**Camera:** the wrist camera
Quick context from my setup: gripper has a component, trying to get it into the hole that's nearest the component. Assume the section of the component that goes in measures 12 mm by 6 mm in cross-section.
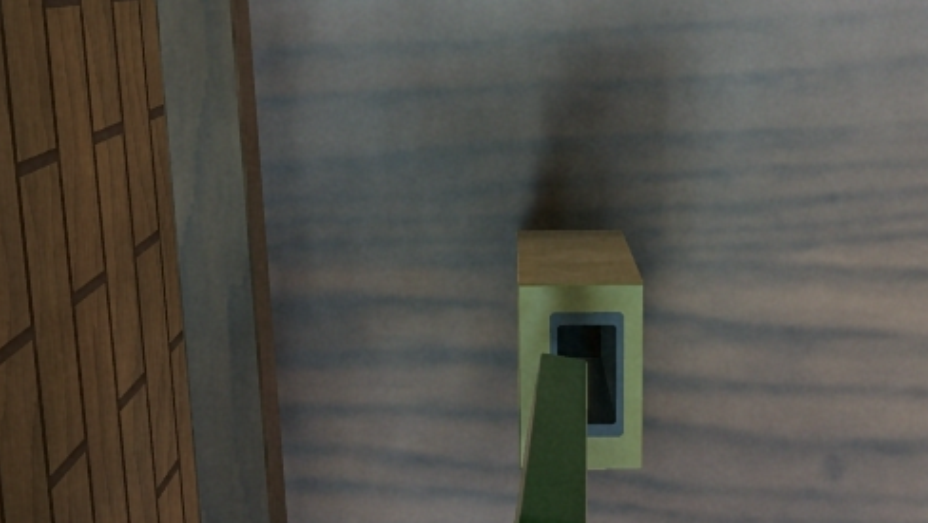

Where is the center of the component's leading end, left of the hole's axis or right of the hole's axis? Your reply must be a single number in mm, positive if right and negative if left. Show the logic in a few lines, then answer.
Leading end at [556, 396], hole at [586, 375]
Gap along the axis ≈ 11.0 mm
Pushed straight in, it lands at [554, 372]
Its miss has a component of 31.9 px left
Scale that way ≈ 7.34 px/mm
Offset = 31.9 / 7.34 = 4.3 mm
Answer: -4.3
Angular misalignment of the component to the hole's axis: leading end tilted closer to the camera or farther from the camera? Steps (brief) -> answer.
If it were straight, the component would be seen about 17° from end-on
It's seen about 16° from end-on
Its rear end leans 17 - 16 = 1° closer to the camera, so its leading end points farther from the camera
Answer: farther
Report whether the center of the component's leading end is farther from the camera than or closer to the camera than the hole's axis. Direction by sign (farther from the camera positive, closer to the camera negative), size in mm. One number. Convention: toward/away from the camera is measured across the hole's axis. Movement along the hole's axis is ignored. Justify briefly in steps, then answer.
Leading end at [556, 396], hole at [586, 375]
Gap along the axis ≈ 11.0 mm
Pushed straight in, it lands at [554, 372]
Its miss has a component of 7.0 px closer to the camera
Scale that way ≈ 7.1 px/mm
Offset = 7.0 / 7.1 = 1.0 mm
Answer: -1.0
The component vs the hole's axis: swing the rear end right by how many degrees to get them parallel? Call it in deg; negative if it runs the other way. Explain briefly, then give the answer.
Leading end at [556, 396]
30 mm back along its center line: [550, 472]
If it were straight, that would be at [565, 478]
The difference has a component of 13.6 px left
At about 9.25 px/mm, that's 13.6 / 9.25 = 1.5 mm
Its rear end leans asin(1.5 / 30) = 3° that way, so its leading end points right
Answer: 3
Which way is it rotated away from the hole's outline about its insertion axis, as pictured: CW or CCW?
CW
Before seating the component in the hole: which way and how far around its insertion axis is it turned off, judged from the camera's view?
clockwise 10°
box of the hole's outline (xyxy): [557, 324, 616, 424]
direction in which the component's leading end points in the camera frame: [0.05, -0.14, 0.99]
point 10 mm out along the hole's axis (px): [590, 396]
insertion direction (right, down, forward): [0.00, -0.16, 0.99]
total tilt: 3°
